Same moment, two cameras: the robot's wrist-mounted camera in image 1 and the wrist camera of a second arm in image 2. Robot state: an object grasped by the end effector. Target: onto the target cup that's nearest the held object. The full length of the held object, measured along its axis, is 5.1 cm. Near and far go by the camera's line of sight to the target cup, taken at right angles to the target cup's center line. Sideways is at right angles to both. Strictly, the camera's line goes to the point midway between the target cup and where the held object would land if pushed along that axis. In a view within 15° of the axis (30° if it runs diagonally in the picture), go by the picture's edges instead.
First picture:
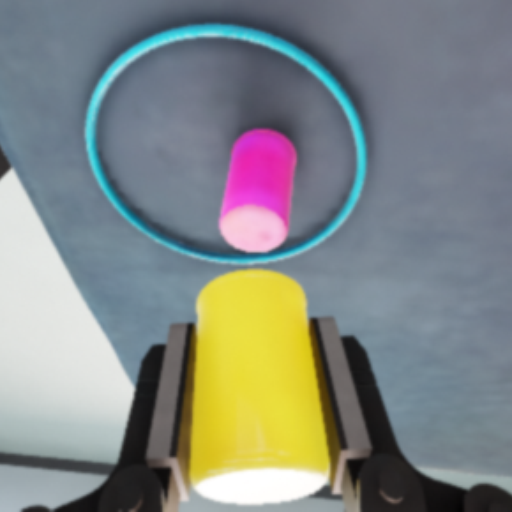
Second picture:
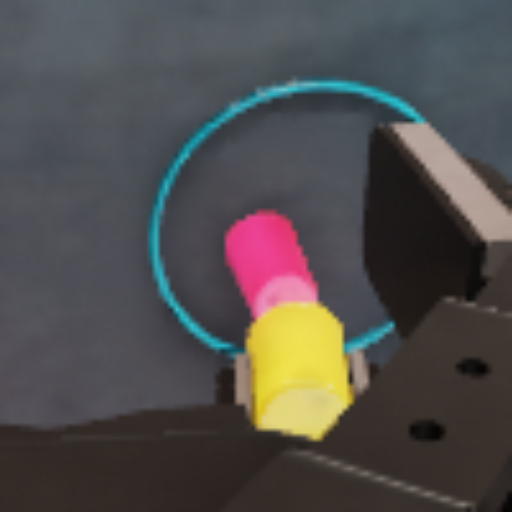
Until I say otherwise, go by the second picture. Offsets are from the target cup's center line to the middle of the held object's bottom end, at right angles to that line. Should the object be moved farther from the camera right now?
Yes

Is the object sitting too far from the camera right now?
No

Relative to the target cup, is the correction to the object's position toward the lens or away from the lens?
Away from the lens

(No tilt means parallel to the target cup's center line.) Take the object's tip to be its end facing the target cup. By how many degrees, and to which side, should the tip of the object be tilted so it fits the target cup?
8° to the left

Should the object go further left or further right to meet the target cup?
right
